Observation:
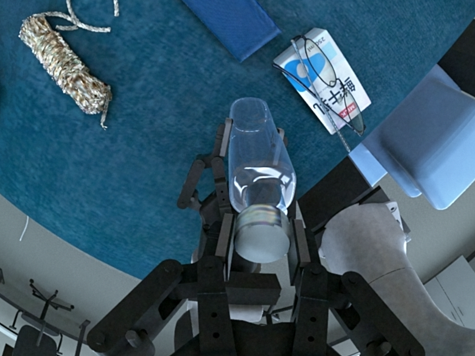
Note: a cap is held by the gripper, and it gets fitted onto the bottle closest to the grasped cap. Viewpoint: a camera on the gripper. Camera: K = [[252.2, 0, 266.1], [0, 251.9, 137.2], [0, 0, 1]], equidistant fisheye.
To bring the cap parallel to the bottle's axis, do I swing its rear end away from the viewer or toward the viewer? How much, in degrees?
7° away
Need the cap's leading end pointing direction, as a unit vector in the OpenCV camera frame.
[-0.01, -0.37, 0.93]
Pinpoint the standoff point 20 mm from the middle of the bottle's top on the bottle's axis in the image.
(272, 241)
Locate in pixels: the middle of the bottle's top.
(267, 218)
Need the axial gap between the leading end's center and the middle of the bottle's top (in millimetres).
5.6
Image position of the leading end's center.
(262, 225)
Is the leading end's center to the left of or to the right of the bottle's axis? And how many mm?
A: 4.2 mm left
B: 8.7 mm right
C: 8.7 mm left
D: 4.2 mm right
A
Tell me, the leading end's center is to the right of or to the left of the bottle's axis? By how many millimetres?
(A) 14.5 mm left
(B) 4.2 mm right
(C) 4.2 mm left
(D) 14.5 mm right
C
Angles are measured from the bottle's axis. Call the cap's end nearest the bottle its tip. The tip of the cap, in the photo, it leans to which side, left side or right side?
right
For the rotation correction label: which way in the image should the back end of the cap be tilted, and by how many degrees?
Right, 6°
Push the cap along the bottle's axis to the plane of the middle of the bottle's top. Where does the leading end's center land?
(261, 218)
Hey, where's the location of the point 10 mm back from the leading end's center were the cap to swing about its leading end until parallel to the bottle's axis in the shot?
(264, 237)
